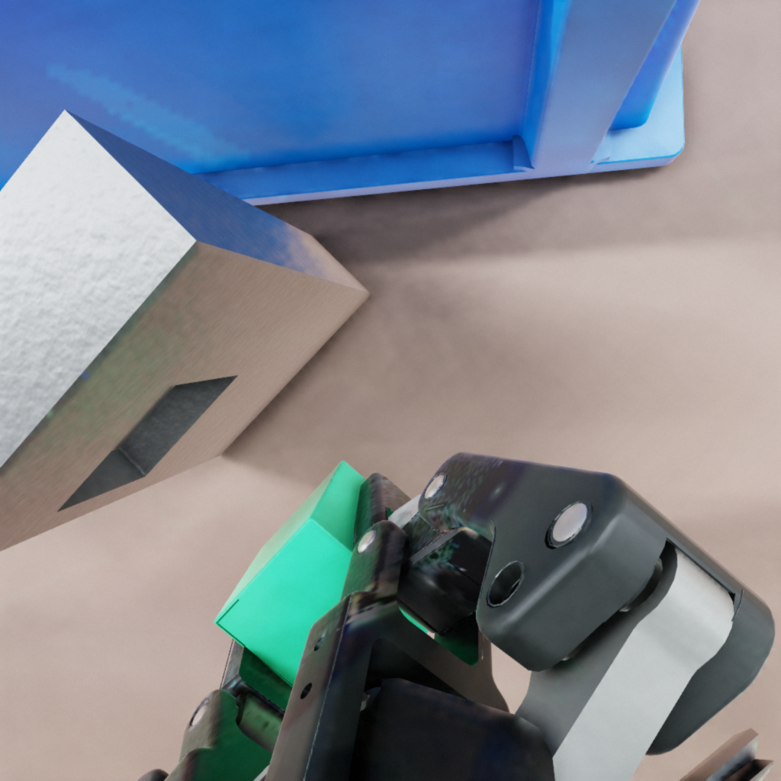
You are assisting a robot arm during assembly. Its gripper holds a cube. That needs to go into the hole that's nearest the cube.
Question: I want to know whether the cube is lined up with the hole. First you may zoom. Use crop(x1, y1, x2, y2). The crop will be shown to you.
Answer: crop(0, 200, 460, 660)
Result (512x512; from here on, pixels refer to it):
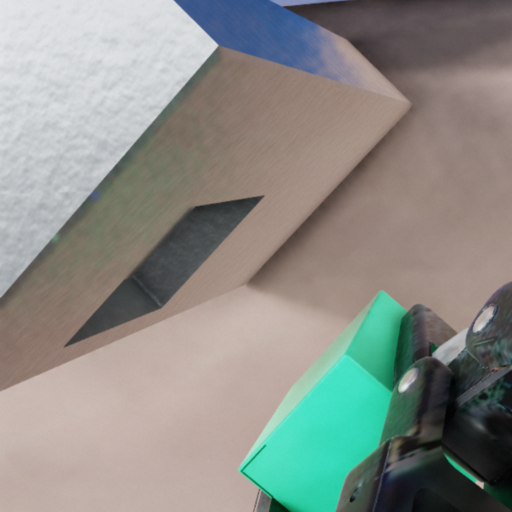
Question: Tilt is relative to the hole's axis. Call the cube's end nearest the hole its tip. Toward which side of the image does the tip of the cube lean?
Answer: Left
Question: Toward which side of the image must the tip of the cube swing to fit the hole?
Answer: Right
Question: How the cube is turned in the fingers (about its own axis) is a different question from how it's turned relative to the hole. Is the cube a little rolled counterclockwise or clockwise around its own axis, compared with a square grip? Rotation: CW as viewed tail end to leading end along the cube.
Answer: Counterclockwise
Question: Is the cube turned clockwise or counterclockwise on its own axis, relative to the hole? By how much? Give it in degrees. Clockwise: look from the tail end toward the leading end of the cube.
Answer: Counterclockwise, 6.2 degrees
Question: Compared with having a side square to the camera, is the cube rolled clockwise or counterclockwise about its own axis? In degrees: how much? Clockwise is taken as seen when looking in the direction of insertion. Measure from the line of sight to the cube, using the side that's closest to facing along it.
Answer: Counterclockwise, 30.3 degrees
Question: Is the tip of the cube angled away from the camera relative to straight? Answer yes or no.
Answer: no
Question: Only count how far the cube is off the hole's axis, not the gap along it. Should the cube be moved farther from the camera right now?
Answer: No
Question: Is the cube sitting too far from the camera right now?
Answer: Yes
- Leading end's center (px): (314, 373)
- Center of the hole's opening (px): (173, 264)
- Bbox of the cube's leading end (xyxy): [236, 288, 381, 471]
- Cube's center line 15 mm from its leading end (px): (367, 417)
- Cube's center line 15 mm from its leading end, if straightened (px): (363, 423)
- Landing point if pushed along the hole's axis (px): (194, 250)
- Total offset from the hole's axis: 5.9 mm
